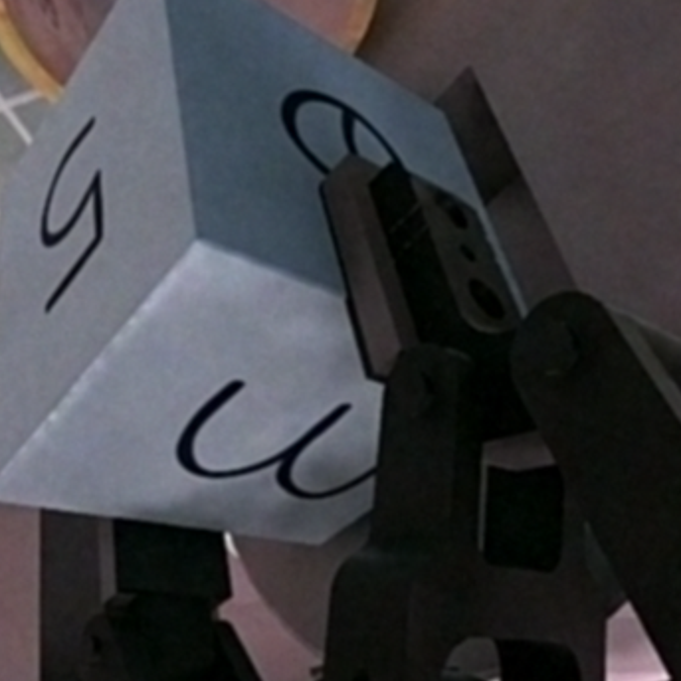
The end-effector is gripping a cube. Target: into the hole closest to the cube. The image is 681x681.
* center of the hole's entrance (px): (409, 282)
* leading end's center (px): (383, 325)
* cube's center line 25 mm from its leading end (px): (288, 290)
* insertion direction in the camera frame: [0.75, 0.24, 0.62]
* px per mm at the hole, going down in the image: 4.7
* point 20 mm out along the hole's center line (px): (336, 253)
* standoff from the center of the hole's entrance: 2.7 mm
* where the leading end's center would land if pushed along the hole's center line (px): (392, 329)
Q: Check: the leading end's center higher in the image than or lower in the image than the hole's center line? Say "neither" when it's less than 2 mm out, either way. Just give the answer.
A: lower
